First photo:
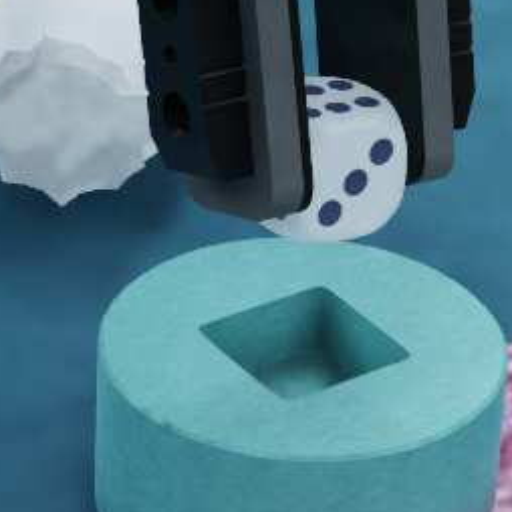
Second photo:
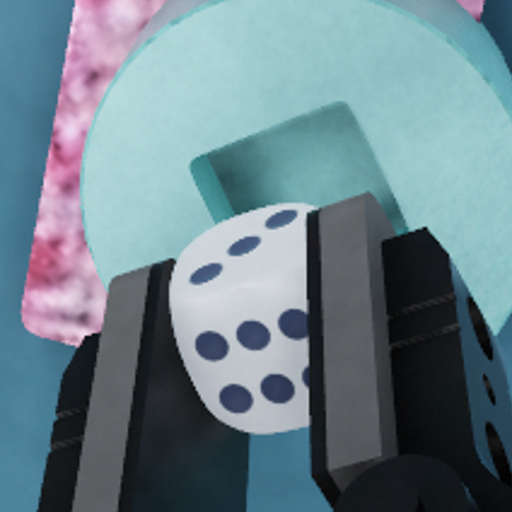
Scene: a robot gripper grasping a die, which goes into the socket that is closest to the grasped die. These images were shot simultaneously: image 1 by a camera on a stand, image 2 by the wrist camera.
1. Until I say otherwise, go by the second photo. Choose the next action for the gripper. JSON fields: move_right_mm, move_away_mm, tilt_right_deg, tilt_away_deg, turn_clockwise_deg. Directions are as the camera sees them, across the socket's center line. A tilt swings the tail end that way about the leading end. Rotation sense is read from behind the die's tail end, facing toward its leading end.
{"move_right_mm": 0.9, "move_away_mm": 0.1, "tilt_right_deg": 0, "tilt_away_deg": -6, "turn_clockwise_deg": -3}

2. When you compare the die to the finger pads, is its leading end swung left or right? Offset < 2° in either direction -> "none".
none

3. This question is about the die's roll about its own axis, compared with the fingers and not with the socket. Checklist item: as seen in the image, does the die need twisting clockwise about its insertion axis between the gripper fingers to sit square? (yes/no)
No

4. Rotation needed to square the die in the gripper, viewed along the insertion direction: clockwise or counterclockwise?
Counterclockwise

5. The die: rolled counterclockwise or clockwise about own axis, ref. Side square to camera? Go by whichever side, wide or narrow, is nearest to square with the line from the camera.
counterclockwise
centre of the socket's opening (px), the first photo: (303, 342)
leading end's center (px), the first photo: (317, 218)
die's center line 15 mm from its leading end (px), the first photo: (322, 118)
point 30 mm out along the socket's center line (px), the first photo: (314, 156)
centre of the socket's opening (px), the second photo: (302, 207)
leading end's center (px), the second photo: (282, 272)
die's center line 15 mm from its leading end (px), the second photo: (270, 346)
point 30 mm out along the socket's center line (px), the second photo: (284, 313)
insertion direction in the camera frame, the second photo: [0.19, -0.17, 0.97]
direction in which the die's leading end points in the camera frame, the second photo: [0.20, -0.28, 0.94]
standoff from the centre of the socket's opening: 20.2 mm
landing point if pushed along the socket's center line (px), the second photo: (294, 205)
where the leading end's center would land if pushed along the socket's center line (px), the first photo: (310, 342)

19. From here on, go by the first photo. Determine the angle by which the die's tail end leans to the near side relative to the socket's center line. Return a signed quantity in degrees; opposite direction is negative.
-6

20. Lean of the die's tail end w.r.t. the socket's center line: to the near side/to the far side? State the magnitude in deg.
far side, 6°
